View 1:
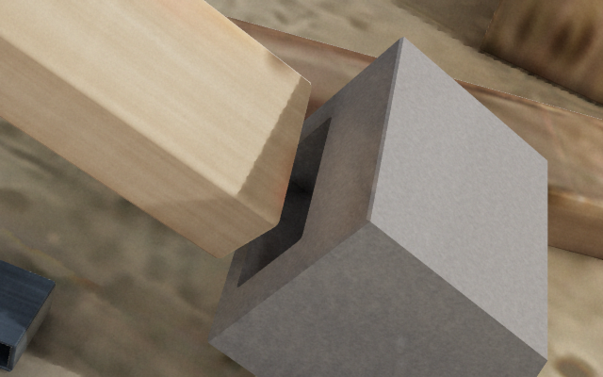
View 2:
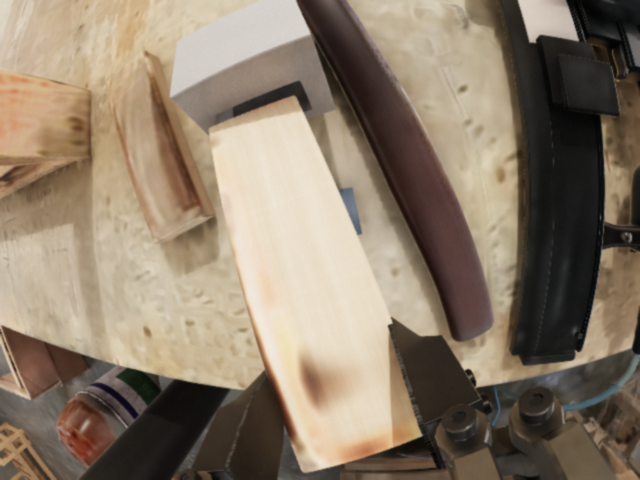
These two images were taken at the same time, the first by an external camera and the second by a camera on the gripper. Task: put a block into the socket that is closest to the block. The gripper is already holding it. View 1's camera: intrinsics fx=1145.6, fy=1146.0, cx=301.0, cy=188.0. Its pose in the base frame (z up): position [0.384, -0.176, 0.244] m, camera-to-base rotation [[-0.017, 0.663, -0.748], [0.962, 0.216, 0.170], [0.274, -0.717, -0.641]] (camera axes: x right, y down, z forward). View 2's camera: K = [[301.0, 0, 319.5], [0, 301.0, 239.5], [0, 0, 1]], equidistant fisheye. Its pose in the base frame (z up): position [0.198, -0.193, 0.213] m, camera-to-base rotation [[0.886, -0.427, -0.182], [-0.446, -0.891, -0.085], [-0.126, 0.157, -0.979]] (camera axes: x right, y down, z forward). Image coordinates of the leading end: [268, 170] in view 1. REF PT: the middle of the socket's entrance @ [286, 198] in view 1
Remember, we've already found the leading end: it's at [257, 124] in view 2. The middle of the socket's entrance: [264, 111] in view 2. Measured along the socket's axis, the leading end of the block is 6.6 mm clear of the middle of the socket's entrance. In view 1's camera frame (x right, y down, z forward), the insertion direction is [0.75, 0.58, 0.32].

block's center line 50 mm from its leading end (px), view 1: [105, 54]
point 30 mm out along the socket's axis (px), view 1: [190, 125]
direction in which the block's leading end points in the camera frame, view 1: [0.74, 0.53, 0.42]
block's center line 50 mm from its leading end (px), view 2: [281, 201]
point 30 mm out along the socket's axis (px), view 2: [272, 154]
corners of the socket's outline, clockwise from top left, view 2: [214, 115], [300, 80], [312, 109], [235, 139]
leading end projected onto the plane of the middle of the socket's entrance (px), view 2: [255, 115]
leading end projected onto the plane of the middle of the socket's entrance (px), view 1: [287, 186]
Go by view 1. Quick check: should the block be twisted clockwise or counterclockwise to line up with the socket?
counterclockwise
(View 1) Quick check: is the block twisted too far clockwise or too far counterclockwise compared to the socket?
clockwise
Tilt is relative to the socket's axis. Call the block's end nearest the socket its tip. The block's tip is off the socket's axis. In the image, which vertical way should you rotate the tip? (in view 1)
Down
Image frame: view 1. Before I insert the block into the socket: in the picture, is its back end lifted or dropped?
Dropped
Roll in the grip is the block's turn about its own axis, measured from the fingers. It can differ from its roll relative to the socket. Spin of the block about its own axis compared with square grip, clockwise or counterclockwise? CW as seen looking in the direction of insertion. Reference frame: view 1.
clockwise
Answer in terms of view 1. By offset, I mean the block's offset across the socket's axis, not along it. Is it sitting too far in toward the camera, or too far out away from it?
Too far out away from it
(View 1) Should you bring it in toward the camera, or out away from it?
In toward the camera
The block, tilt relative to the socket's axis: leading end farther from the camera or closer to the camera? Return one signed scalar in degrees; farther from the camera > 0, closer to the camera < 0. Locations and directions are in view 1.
7
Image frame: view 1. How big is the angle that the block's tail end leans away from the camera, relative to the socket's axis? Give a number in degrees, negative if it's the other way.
-7
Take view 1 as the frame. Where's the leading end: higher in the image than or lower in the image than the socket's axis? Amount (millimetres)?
higher, 2.8 mm
